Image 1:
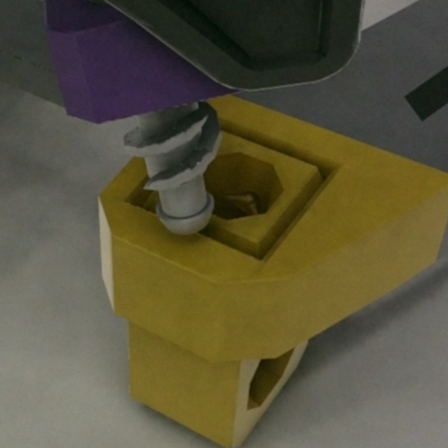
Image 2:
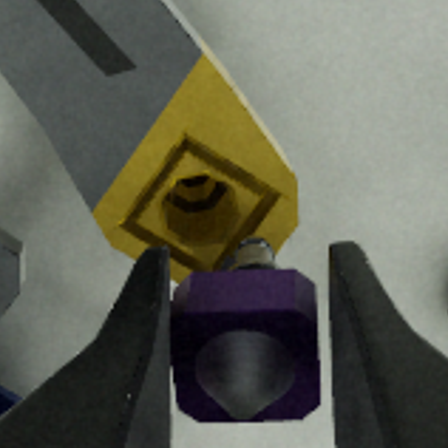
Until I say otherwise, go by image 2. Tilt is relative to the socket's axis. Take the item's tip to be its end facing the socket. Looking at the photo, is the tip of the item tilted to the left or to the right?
To the right.
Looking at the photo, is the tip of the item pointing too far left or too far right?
It's pointing too far right.
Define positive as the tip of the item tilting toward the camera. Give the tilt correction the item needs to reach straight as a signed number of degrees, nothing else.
-7
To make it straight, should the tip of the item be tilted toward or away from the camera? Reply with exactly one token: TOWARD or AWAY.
AWAY
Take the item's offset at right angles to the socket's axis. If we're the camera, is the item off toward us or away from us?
away from us
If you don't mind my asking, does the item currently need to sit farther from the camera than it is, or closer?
closer
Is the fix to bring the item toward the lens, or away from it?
Toward the lens, 8.0 mm.
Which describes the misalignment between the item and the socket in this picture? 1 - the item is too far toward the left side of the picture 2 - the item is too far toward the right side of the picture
2
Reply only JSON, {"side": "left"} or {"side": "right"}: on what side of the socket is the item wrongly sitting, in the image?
{"side": "right"}
